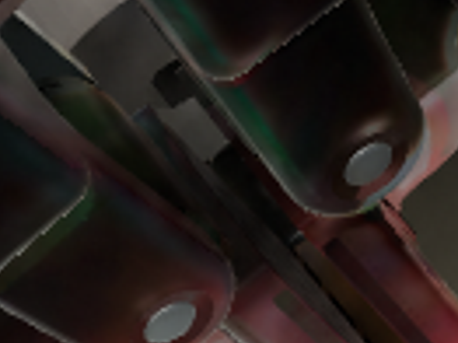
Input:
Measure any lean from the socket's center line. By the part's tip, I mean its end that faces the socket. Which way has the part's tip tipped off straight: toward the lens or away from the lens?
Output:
Toward the lens, by 15.7°.

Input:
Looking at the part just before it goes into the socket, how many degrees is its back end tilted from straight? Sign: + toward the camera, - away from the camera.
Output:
-15.7°

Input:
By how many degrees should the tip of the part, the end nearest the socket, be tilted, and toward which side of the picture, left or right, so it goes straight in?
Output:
1.9° to the right

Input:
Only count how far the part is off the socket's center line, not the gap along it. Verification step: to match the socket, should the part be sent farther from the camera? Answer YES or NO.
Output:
NO
